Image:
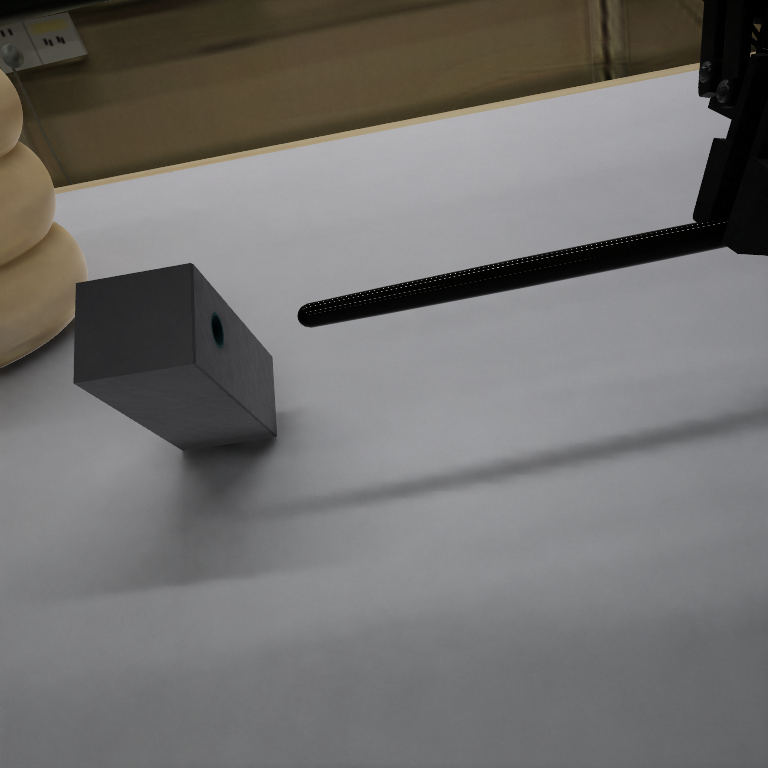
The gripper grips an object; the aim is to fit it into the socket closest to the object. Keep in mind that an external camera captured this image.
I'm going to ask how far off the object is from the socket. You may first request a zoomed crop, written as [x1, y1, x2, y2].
[140, 240, 430, 530]
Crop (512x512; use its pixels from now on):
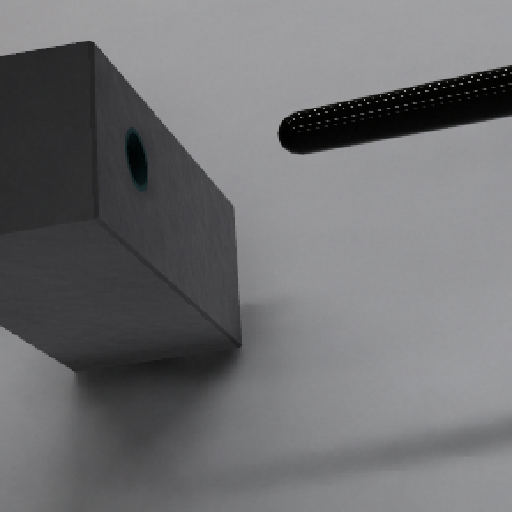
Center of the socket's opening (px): (137, 159)
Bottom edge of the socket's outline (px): (142, 186)
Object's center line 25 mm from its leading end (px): (470, 98)
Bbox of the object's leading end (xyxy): [274, 119, 283, 156]
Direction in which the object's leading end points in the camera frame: [-0.98, 0.20, 0.02]
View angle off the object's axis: 84 degrees
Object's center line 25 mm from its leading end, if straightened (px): (471, 106)
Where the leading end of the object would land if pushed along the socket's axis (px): (138, 161)

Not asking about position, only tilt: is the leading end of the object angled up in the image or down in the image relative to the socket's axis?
Down

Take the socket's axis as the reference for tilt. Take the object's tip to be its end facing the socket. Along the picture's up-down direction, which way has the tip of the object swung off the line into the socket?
Downward

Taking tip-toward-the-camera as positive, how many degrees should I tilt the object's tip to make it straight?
-7 degrees

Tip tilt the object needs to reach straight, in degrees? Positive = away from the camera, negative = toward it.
+7°
